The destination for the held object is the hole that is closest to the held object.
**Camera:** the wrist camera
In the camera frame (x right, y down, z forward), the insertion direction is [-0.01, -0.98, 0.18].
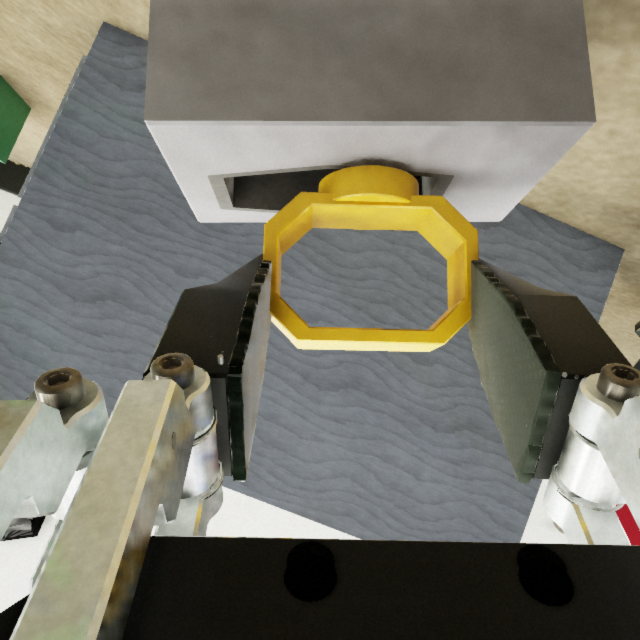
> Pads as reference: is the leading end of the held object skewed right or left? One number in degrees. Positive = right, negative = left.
-1
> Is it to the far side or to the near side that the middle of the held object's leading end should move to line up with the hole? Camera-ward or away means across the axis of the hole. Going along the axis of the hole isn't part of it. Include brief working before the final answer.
Leading end at (368, 186), hole at (329, 193)
Gap along the axis ≈ 1.5 mm
Pushed straight in, it lands at (368, 180)
Its miss has a component of 11.2 px to the near side
Scale that way ≈ 1.69 px/mm
Offset = 11.2 / 1.69 = 6.6 mm
Answer: far side
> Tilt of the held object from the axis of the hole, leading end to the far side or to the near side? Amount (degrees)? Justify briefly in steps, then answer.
If it were straight, the held object would be seen about 66° from end-on
It's seen about 67° from end-on
Its back end leans 67 - 66 = 1° to the far side, so its leading end points to the near side
Answer: near side, 1°
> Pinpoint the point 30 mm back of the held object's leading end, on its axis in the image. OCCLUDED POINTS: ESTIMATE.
(367, 308)
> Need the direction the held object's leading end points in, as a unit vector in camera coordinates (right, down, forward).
[0.02, -0.99, 0.16]
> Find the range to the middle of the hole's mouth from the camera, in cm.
14.4 cm
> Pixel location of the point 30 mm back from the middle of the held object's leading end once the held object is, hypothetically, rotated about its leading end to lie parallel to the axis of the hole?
(371, 307)
